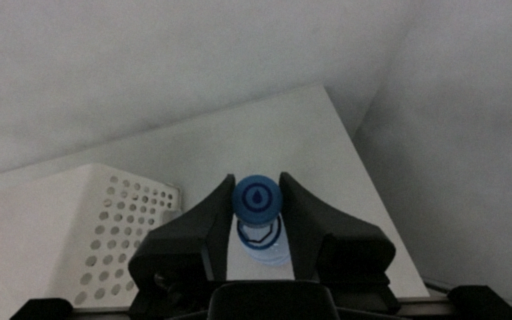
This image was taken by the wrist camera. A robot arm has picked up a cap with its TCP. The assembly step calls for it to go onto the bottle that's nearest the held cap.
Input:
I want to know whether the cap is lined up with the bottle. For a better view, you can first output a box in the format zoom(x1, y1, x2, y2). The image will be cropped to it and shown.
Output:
zoom(220, 120, 330, 230)
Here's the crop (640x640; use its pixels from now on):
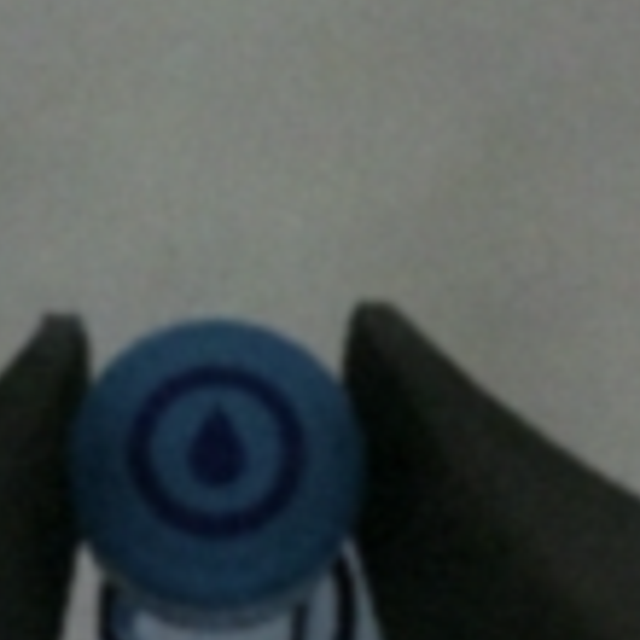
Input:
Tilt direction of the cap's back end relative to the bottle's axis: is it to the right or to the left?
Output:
right
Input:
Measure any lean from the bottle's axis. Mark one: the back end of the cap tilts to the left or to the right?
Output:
right
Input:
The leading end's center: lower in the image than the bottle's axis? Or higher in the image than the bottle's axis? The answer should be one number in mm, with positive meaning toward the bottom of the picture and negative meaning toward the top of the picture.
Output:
-11.1
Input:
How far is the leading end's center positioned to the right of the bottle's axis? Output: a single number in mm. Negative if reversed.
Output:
2.5
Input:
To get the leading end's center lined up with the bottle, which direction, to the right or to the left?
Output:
left
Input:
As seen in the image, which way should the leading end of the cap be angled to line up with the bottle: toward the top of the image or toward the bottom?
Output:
top
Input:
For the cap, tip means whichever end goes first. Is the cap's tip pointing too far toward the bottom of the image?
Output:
Yes
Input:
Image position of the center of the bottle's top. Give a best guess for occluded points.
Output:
(201, 595)
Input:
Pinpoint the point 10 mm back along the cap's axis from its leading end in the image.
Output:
(216, 458)
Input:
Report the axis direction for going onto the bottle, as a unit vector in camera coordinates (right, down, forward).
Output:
[0.22, 0.44, 0.87]
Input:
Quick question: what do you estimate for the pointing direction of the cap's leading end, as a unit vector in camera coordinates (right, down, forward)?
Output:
[-0.01, 0.52, 0.85]
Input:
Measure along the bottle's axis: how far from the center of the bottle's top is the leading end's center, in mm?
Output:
Can't tell exactly from nearly end-on: about 0 to 7 mm. A look from the side would settle it.
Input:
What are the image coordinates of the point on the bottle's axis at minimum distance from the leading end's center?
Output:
(192, 590)
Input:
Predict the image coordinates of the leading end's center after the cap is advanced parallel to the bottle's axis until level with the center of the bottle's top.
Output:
(223, 494)
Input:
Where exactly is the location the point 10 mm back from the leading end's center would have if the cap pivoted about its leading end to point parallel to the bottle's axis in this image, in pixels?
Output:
(194, 466)
